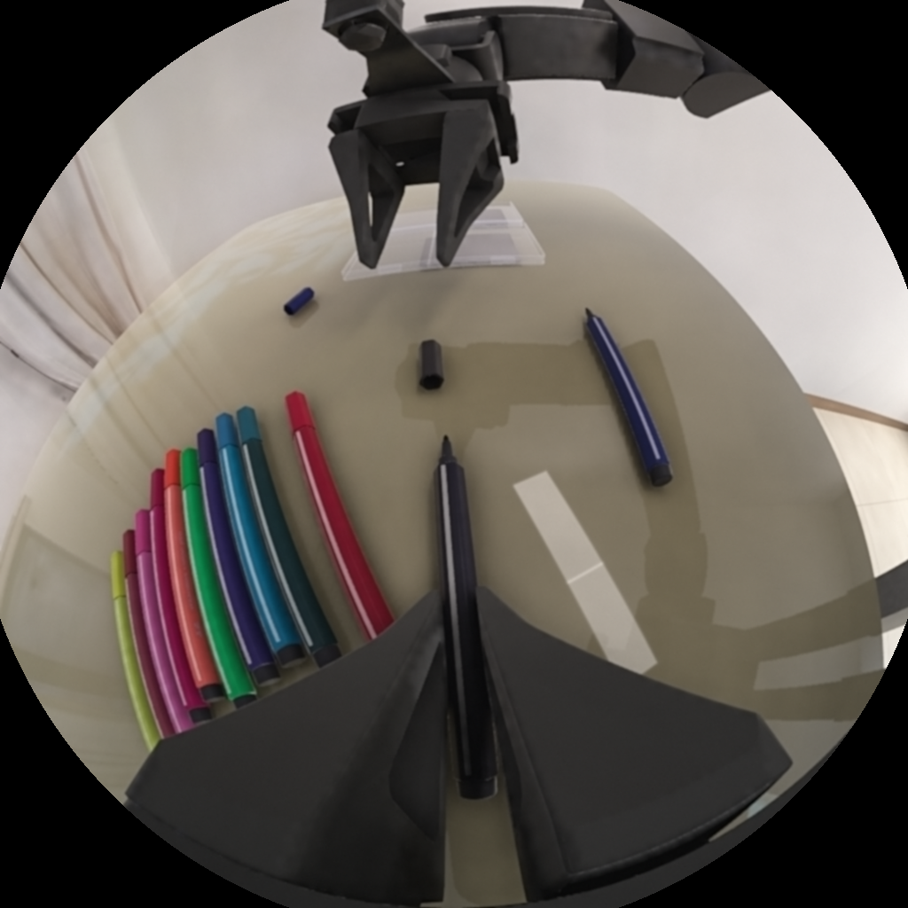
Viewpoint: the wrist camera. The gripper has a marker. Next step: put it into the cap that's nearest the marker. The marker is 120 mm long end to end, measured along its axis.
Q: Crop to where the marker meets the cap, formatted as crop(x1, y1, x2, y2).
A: crop(360, 310, 560, 510)
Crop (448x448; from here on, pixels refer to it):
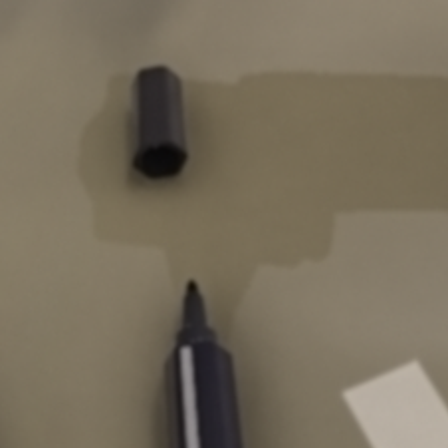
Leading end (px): (191, 279)
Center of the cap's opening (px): (160, 160)
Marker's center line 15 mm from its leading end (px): (197, 346)
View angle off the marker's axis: 46 deg
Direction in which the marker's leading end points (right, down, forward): [-0.08, -0.75, 0.66]
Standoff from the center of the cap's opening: 31 mm
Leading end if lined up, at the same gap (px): (167, 283)
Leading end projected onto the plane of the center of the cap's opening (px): (181, 157)

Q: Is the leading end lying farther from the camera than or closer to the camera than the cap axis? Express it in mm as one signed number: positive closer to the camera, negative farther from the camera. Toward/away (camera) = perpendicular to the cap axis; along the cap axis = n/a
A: 1

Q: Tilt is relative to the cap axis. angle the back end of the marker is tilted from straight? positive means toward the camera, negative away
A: +6°
